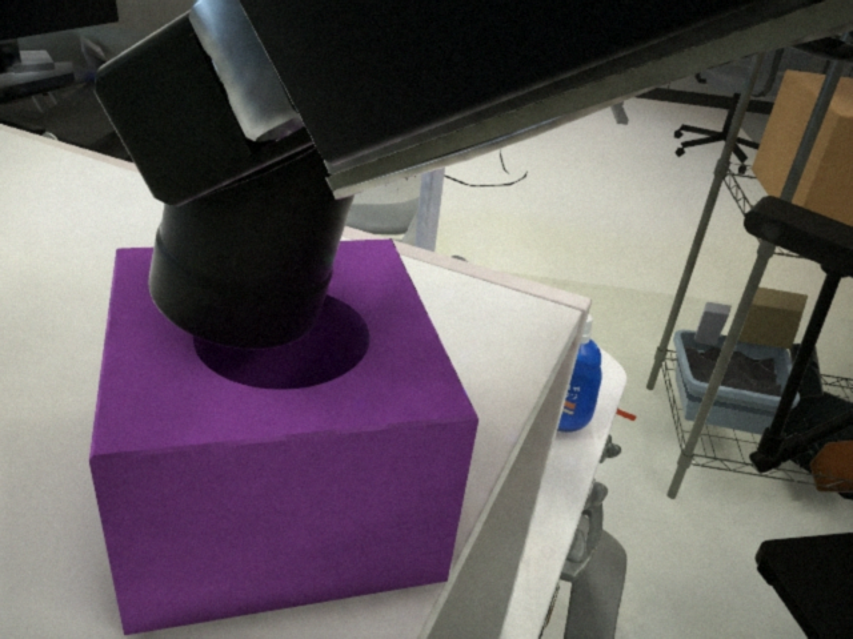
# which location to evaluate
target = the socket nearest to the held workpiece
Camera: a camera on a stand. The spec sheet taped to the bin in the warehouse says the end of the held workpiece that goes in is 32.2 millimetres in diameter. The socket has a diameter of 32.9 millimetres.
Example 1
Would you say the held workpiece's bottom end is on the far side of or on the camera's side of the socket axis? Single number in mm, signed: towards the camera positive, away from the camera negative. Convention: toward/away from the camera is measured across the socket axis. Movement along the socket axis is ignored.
-6.3

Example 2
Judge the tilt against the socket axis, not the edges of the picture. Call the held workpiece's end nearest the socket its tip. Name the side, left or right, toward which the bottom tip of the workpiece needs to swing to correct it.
right
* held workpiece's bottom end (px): (235, 301)
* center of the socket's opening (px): (283, 333)
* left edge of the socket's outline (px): (192, 336)
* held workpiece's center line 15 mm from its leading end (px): (251, 234)
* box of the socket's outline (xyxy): [193, 287, 369, 389]
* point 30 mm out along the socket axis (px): (283, 186)
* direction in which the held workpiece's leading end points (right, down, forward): [-0.33, 0.80, 0.51]
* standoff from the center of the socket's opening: 3.2 mm
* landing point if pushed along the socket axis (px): (235, 316)
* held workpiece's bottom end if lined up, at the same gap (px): (283, 319)
